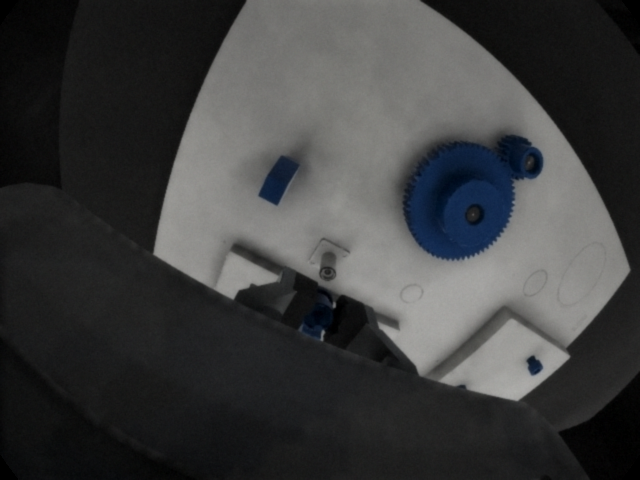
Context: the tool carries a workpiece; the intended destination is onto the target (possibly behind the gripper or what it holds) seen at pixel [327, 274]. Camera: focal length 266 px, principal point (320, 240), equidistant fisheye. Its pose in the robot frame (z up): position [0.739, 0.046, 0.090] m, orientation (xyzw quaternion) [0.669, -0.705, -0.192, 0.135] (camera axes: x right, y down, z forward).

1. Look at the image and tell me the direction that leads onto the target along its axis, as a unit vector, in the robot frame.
[0.00, 0.00, -1.00]
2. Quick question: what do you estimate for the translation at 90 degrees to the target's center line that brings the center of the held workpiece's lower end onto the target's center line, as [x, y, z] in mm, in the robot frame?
[1.9, -4.4, 0.0]
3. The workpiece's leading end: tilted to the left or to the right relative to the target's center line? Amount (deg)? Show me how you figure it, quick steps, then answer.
Leading end at (316, 299)
20 mm back along its center line: (317, 324)
If it were straight, that would be at (312, 332)
The difference has a component of 4.3 px to the right
At about 2.61 px/mm, that's 4.3 / 2.61 = 1.6 mm
Its tail end leans asin(1.6 / 20) = 5° that way, so its leading end points to the left
Answer: 5° left
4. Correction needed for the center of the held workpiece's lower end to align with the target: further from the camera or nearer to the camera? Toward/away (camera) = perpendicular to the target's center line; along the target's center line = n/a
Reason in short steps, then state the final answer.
Leading end at (316, 299), target at (327, 274)
Gap along the axis ≈ 17.3 mm
Pushed straight on, it lands at (319, 277)
Its miss has a component of 4.1 px further from the camera
Scale that way ≈ 1.65 px/mm
Offset = 4.1 / 1.65 = 2.5 mm
Answer: Nearer
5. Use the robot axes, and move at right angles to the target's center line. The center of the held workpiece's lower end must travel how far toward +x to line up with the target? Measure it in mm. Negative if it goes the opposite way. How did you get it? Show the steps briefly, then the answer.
Move to the right ≈ 4.1 mm, along [-0.14, -0.99, 0.00]
Move further from the camera ≈ -2.5 mm, along [-0.99, 0.14, 0.00]
x: 4.1 × -0.14 + -2.5 × -0.99 = 1.9 mm
Answer: 1.9
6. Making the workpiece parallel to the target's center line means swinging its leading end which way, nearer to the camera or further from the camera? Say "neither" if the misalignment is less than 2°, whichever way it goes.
Nearer
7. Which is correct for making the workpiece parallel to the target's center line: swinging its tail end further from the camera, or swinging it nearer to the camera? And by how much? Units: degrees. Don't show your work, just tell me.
12° further
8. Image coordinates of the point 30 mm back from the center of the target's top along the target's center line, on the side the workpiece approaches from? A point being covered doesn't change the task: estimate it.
(324, 316)
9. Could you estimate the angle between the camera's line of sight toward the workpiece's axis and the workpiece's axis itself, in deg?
29
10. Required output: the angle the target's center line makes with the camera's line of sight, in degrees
34
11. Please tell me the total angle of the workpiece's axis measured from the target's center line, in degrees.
13
